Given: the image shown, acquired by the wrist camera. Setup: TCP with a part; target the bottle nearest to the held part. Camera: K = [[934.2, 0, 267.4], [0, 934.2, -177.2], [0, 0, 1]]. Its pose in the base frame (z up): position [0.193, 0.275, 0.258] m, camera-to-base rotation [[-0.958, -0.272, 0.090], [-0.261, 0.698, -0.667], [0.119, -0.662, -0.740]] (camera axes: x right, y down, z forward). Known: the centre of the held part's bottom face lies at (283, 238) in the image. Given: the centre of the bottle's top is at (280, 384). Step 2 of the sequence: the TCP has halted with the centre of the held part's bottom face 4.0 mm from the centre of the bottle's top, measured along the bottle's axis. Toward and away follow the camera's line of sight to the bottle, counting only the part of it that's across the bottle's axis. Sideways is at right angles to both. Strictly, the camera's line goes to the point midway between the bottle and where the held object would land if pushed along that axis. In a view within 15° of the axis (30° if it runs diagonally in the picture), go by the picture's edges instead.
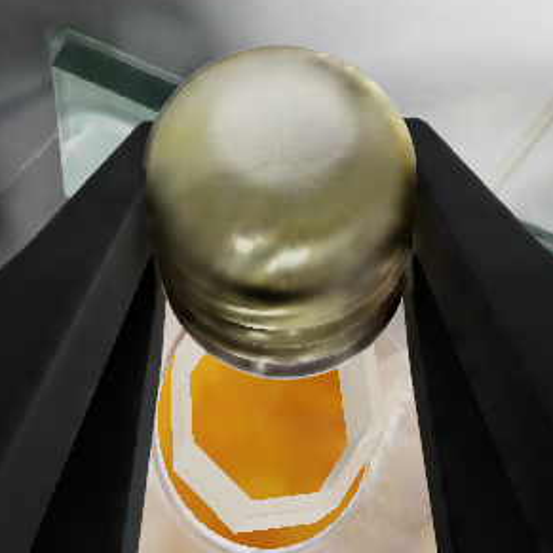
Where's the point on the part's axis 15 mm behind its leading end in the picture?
(283, 176)

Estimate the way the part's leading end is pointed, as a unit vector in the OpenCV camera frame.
[0.01, 0.73, 0.69]

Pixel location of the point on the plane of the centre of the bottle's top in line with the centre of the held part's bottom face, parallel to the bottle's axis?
(279, 250)

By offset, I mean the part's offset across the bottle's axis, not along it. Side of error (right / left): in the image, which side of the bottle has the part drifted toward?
Left

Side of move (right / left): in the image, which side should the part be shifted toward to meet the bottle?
Right

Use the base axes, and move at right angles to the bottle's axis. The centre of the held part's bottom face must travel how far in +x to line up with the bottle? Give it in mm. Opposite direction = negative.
-3.6

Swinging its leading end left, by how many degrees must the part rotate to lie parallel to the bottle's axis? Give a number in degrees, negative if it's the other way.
9

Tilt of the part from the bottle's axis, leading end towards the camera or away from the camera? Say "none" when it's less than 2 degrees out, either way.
none

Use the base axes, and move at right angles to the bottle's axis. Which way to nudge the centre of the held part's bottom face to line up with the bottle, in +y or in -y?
+y

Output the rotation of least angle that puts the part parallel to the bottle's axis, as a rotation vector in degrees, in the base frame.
[-3, -9, 0]

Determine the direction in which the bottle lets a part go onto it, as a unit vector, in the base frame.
[0.00, 0.00, -1.00]

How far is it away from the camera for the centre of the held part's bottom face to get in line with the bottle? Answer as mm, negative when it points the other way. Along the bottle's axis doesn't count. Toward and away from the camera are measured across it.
-12.2

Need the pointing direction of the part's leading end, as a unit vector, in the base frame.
[-0.15, 0.05, -0.99]
